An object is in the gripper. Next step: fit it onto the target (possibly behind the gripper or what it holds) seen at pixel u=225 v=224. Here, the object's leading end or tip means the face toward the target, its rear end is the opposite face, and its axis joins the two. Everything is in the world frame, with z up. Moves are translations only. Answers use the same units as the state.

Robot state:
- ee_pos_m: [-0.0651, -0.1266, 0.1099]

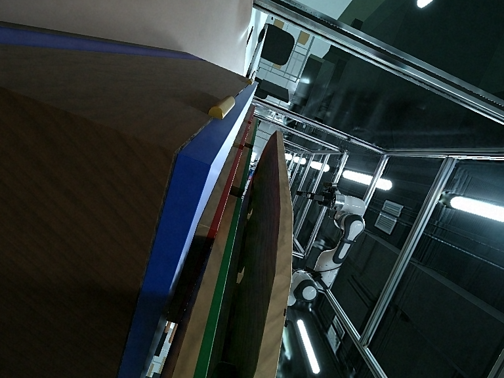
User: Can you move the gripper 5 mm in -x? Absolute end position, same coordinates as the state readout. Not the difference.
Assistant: [-0.0701, -0.1266, 0.1099]
